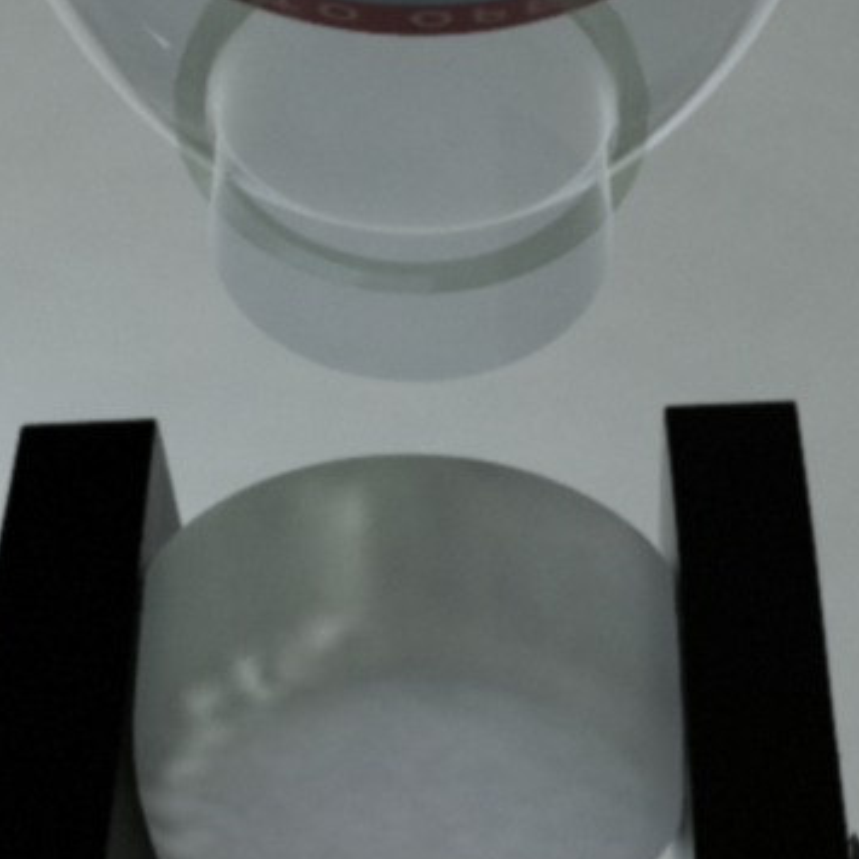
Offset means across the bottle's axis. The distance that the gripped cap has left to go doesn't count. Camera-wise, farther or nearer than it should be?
Farther
